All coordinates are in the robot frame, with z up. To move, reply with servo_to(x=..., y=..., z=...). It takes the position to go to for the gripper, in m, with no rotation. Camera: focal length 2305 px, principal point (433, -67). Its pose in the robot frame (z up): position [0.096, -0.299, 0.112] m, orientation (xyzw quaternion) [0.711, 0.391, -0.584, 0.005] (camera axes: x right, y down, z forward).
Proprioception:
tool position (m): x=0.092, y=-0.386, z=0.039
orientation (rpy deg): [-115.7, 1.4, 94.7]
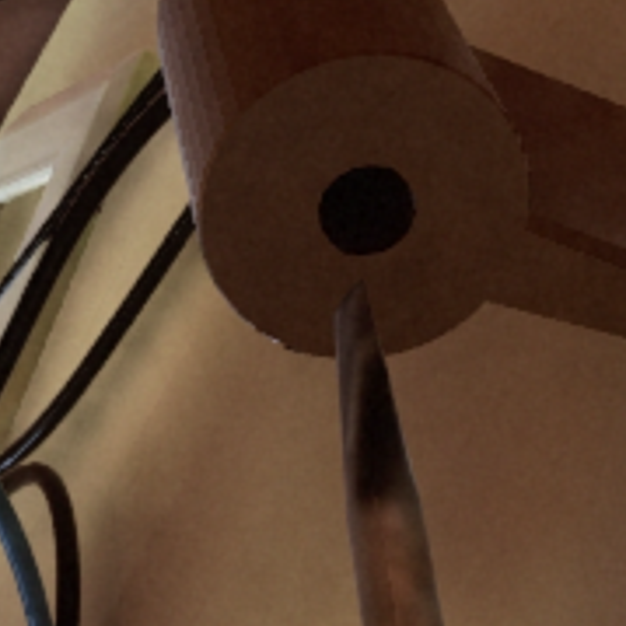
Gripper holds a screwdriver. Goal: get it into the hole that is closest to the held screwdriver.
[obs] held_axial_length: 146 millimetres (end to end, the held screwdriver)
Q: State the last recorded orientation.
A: [-115.7, 1.4, 94.7]

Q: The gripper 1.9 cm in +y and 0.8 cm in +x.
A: servo_to(x=0.100, y=-0.367, z=0.039)

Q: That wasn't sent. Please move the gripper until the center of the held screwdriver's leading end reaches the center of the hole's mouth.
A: servo_to(x=0.070, y=-0.395, z=0.032)
